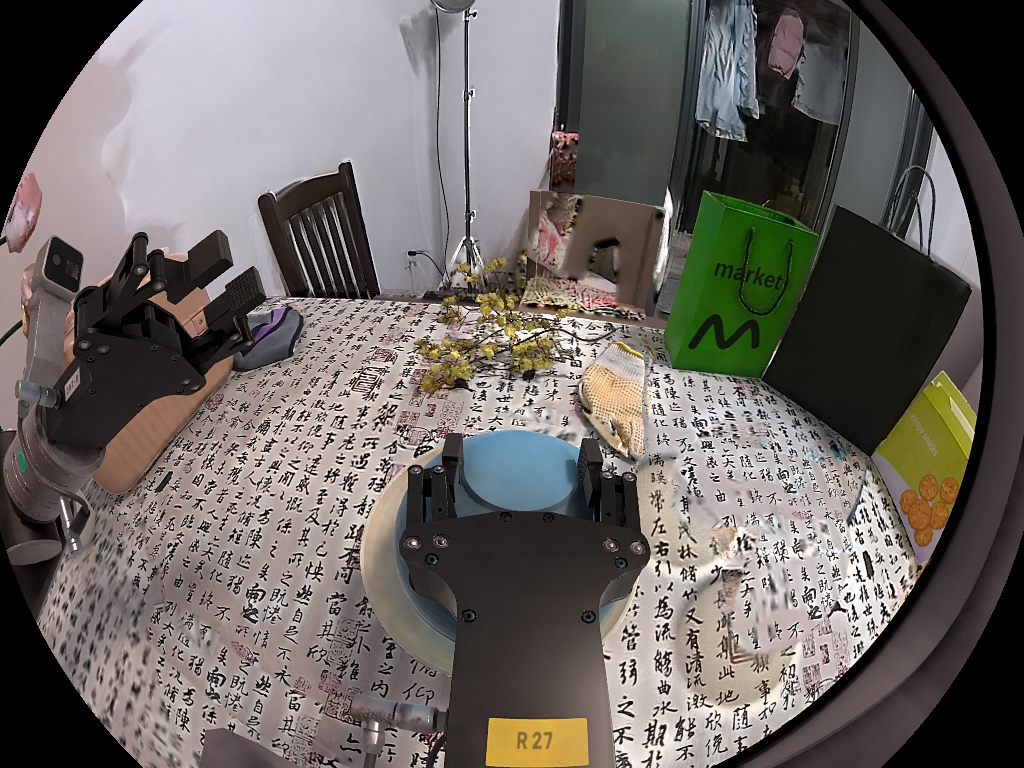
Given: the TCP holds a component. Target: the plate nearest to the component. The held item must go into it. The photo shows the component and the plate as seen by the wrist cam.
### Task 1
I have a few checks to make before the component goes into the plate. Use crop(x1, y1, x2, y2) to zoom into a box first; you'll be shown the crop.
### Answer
crop(370, 208, 930, 768)
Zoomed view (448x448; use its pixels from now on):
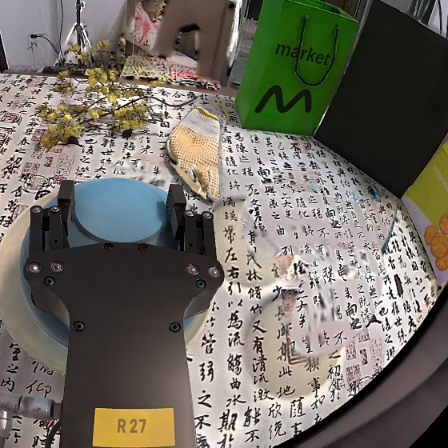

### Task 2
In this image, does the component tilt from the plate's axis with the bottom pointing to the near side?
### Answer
yes

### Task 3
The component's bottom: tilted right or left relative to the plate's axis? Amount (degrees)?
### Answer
1 degree left

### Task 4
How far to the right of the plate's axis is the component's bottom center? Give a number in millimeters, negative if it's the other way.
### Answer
+9

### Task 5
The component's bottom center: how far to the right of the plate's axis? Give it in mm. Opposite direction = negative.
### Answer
+9

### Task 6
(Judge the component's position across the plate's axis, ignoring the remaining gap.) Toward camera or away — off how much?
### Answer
10 mm toward the camera.

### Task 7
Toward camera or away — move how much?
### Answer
10 mm away from the camera.

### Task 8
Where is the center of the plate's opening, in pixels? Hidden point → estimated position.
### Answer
[103, 267]

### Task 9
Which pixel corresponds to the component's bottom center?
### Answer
[114, 270]

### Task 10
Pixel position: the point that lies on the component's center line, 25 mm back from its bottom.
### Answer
[116, 252]

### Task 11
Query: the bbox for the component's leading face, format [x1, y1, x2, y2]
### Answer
[21, 207, 205, 358]

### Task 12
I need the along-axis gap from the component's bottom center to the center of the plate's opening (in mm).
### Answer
17

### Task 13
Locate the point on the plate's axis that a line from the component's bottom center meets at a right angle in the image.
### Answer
[103, 259]

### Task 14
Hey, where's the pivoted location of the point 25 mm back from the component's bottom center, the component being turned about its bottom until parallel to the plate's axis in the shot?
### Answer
[115, 258]

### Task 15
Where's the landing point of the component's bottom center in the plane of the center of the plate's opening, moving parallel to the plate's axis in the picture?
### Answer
[113, 278]

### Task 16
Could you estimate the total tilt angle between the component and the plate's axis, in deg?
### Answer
11
